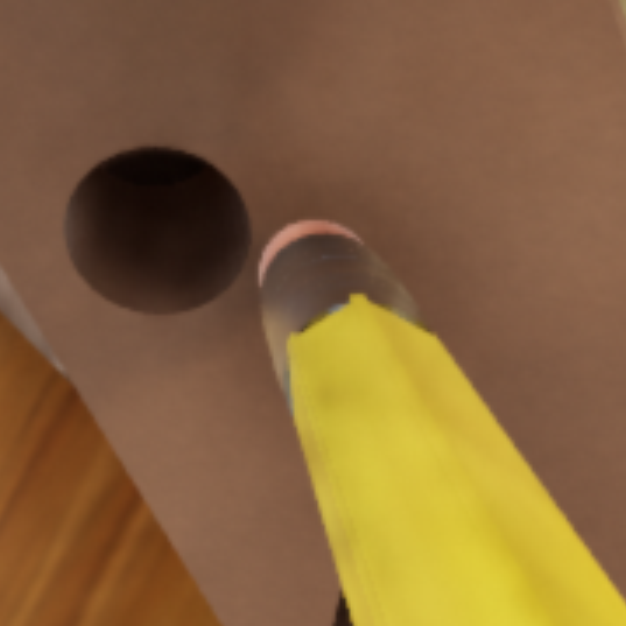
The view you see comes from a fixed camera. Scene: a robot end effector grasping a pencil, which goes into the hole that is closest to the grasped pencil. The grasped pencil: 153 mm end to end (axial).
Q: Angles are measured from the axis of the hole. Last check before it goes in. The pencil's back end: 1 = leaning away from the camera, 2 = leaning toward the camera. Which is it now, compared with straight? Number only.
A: 2

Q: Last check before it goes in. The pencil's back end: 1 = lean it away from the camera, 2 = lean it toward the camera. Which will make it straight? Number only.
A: 1

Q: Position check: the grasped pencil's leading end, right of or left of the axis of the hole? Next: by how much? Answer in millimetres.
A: 9.5 mm right

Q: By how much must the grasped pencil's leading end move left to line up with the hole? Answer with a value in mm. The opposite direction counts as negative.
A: 9.5

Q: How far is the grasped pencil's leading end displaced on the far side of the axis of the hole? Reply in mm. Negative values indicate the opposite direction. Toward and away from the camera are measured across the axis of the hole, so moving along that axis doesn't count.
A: -0.9

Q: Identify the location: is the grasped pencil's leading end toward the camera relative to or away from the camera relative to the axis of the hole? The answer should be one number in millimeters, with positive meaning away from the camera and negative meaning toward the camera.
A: -0.9
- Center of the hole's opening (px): (155, 233)
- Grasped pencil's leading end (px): (315, 273)
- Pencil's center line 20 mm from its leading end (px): (369, 389)
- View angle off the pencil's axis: 16°
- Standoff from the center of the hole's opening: 8.9 mm
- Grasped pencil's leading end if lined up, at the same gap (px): (158, 302)
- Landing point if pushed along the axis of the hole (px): (297, 205)
